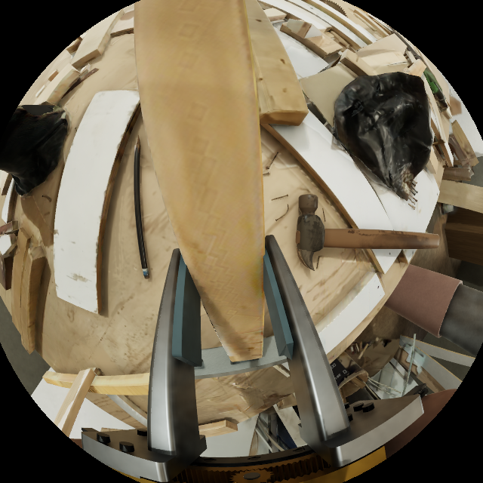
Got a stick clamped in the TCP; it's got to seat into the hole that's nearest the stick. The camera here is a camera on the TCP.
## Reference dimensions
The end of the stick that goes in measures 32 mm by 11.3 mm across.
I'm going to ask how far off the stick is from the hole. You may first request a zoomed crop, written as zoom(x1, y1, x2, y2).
zoom(190, 300, 290, 400)
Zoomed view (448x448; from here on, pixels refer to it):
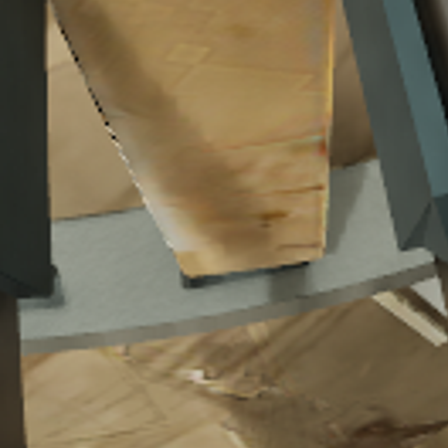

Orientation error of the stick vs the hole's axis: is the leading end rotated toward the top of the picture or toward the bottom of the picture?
Down

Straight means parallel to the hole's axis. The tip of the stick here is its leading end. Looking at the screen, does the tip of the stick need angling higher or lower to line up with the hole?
Higher
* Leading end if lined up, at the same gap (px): (236, 243)
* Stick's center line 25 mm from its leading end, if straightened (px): (245, 226)

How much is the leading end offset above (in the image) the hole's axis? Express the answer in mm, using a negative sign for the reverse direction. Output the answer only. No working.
-1

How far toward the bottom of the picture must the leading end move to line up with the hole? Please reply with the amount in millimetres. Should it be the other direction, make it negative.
-1
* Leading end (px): (252, 247)
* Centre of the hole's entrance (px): (242, 257)
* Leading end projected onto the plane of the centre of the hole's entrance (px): (256, 260)

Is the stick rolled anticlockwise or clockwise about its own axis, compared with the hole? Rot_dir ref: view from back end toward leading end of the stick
Clockwise
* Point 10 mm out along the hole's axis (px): (239, 250)

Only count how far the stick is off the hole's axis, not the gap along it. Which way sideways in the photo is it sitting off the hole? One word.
right

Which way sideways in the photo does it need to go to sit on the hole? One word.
left
